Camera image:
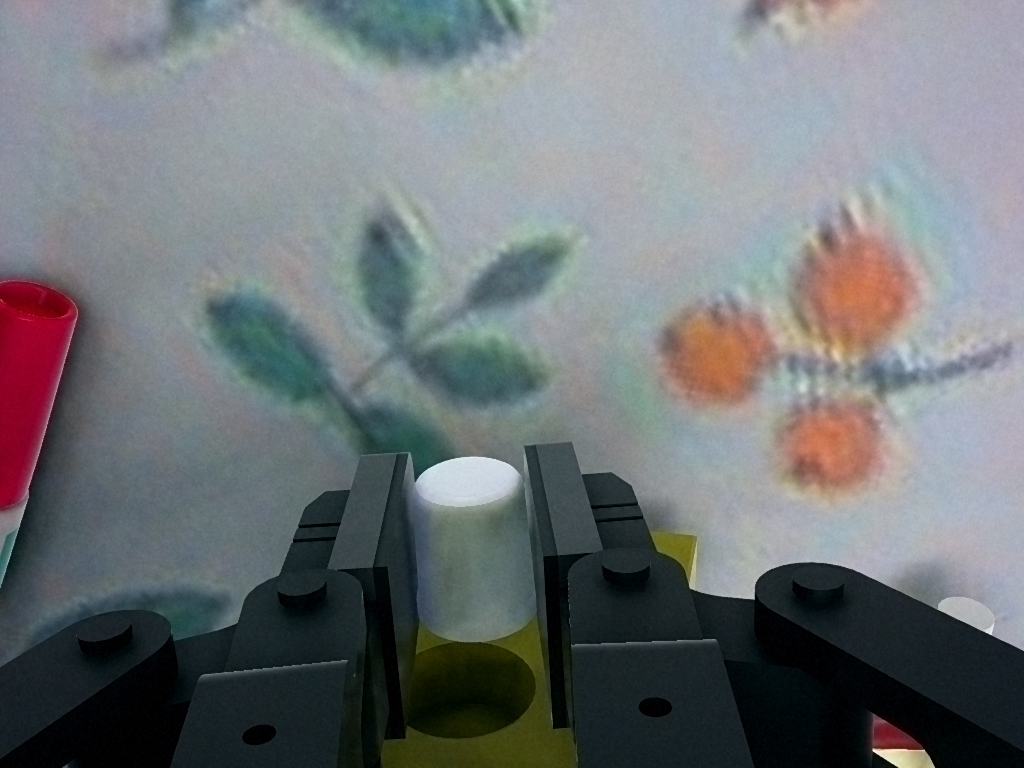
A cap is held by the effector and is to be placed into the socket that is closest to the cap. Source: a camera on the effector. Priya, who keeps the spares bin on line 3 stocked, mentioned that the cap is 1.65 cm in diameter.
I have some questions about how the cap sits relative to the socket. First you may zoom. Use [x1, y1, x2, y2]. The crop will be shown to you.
[220, 358, 630, 768]
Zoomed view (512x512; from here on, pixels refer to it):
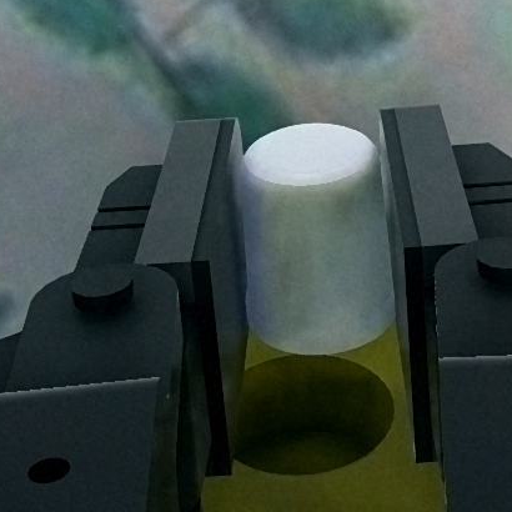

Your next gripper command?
Shift the cap 0.003 m left and 0.003 m away from the camera. Then slide it straight in.
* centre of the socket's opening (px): (302, 410)
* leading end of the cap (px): (322, 310)
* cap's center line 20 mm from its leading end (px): (308, 148)
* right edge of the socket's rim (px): (394, 404)
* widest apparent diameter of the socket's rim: 184 px
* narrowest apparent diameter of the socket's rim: 120 px
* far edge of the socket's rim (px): (300, 354)
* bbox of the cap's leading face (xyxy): [247, 268, 397, 356]
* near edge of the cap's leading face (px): (325, 355)
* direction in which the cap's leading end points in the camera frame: [0.06, 0.92, 0.39]

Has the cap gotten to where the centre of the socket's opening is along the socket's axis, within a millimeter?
no
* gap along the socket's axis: 0.016 m
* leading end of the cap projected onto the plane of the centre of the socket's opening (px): (328, 427)
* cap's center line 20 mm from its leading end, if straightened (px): (314, 149)
